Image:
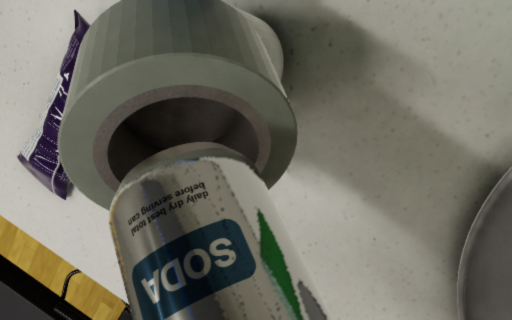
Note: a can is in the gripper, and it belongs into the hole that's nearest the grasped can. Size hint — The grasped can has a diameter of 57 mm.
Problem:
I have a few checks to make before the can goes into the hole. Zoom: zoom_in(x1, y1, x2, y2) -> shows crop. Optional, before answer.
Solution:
zoom_in(0, 10, 310, 320)
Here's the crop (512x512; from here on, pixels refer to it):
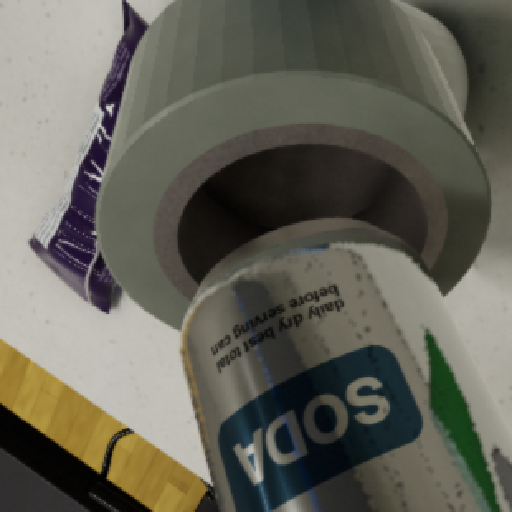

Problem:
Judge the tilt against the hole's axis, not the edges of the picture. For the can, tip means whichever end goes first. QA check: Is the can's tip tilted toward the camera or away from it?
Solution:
The tip is tilted 12.5° toward the camera.

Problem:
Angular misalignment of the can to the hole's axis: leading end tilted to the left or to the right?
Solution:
Left

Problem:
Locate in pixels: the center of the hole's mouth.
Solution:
(308, 244)

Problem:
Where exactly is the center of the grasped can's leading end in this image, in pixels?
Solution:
(296, 277)

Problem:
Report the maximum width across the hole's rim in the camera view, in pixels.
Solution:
251

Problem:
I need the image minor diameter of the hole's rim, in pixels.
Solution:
174

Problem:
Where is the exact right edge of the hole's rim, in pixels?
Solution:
(427, 233)

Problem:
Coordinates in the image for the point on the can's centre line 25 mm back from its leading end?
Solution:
(333, 373)

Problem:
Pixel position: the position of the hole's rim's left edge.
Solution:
(180, 255)

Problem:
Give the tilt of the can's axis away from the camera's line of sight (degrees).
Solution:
61.6

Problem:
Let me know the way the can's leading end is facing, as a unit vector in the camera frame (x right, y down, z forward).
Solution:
[-0.41, -0.80, 0.44]

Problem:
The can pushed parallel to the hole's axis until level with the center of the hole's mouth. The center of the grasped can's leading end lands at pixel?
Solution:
(294, 247)

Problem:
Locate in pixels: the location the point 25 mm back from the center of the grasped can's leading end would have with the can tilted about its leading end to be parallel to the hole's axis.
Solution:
(304, 368)
